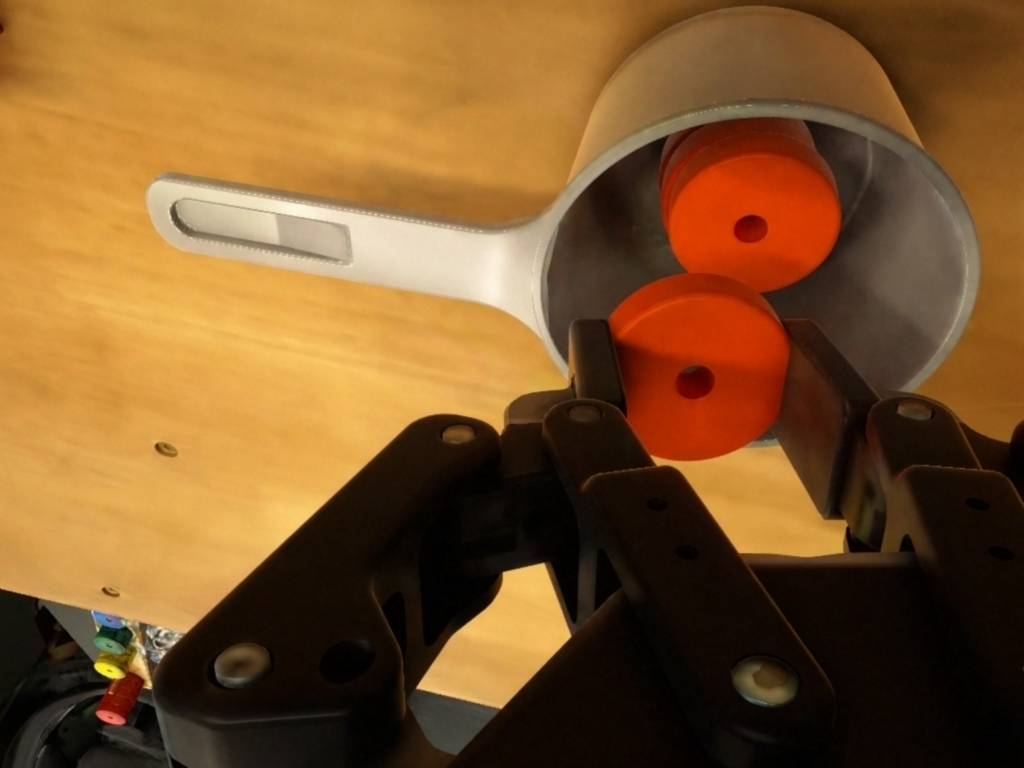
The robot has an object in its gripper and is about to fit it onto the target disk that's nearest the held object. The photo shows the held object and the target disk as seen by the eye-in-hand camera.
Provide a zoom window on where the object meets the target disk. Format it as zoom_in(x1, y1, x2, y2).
zoom_in(520, 50, 950, 480)
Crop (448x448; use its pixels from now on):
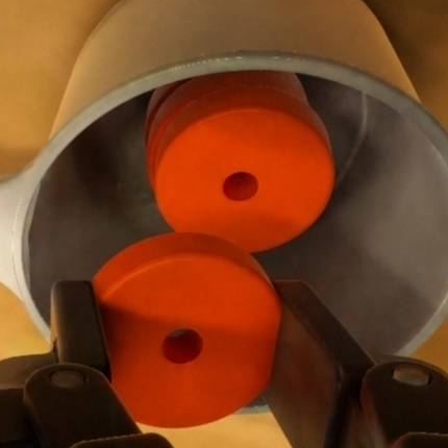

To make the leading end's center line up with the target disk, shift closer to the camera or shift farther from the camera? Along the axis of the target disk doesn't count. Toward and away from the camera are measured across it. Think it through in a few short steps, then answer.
Leading end at x=174, y=320, target disk at x=242, y=186
Gap along the axis ≈ 38.1 mm
Pushed straight on, it lands at x=177, y=202
Its miss has a component of 12.6 px farther from the camera
Scale that way ≈ 3.88 px/mm
Offset = 12.6 / 3.88 = 3.2 mm
So: Closer

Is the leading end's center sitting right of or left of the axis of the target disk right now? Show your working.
Leading end at x=174, y=320, target disk at x=242, y=186
Gap along the axis ≈ 38.1 mm
Pushed straight on, it lands at x=177, y=202
Its miss has a component of 65.2 px left
Scale that way ≈ 4.79 px/mm
Offset = 65.2 / 4.79 = 13.6 mm
So: Left

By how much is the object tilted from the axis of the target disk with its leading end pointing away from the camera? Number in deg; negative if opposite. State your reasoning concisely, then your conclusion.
If it were straight, the object would be seen about 42° from end-on
It's seen about 31° from end-on
Its rear end leans 42 - 31 = 11° closer to the camera, so its leading end points farther from the camera
So: 11

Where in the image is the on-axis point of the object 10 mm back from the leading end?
x=184, y=347

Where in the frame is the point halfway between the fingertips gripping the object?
x=173, y=326

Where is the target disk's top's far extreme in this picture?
x=241, y=255

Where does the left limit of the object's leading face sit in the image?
x=77, y=331

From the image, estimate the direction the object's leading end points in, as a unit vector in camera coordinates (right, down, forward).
[0.00, -0.52, 0.85]
